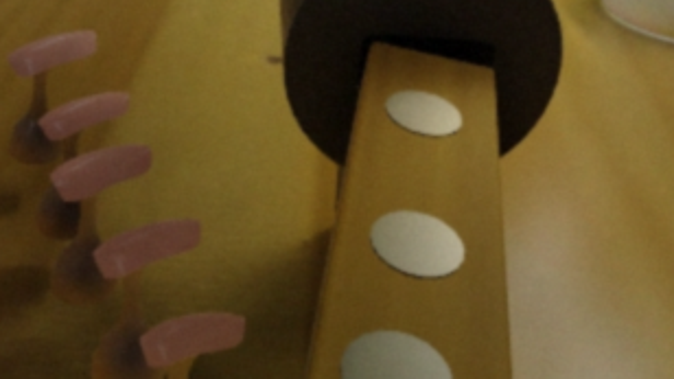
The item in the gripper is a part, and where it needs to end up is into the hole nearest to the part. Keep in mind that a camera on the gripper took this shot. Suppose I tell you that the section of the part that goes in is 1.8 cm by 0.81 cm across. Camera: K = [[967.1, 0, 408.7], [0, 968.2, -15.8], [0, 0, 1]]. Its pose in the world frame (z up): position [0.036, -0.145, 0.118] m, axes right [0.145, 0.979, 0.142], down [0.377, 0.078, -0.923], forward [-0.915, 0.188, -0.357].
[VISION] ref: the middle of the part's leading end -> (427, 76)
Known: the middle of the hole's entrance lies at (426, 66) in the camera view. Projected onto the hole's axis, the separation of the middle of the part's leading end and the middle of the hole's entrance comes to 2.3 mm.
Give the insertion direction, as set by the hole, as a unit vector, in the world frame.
[-1.00, 0.00, 0.00]
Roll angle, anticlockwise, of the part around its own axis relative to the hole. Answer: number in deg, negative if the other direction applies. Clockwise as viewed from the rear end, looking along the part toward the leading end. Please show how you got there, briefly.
Across its leading end, its midline runs from (366, 61) to (489, 90)
Matched to the hole, that would run from (365, 66) to (490, 85)
So it's rolled about 5° clockwise
Answer: -5
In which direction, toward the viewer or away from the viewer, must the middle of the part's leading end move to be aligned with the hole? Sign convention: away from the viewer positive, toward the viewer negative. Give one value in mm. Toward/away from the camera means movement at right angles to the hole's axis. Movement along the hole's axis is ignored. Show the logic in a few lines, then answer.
Leading end at (427, 76), hole at (426, 66)
Gap along the axis ≈ 2.3 mm
Pushed straight in, it lands at (425, 68)
Its miss has a component of 1.2 px away from the viewer
Scale that way ≈ 6.09 px/mm
Offset = 1.2 / 6.09 = 0.2 mm
Answer: -0.2
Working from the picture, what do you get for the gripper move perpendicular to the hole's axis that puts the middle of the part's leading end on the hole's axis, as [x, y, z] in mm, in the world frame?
[0.0, 0.1, 0.3]
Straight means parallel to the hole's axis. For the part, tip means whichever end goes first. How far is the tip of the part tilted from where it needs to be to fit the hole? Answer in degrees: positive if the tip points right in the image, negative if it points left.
+11°
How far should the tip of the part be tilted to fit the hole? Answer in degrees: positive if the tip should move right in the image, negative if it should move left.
-11°
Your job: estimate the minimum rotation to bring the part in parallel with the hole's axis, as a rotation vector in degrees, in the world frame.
[0, -3, 11]
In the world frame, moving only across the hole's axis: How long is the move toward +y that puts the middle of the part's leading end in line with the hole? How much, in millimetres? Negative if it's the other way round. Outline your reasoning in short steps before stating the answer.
Move to the right ≈ 0.3 mm, along [0.00, 0.90, 0.44]
Move away from the viewer ≈ -0.2 mm, along [0.00, 0.44, -0.90]
y: 0.3 × 0.9 + -0.2 × 0.44 = 0.2 mm
Answer: 0.2
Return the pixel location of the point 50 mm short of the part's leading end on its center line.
(409, 332)
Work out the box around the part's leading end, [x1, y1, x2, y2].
[360, 38, 496, 112]
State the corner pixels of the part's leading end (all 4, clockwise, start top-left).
(372, 38), (496, 66), (481, 112), (360, 85)
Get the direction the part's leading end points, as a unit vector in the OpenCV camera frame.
[0.05, -0.40, 0.91]
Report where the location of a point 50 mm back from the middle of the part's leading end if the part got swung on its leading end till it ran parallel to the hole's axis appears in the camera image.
(513, 319)
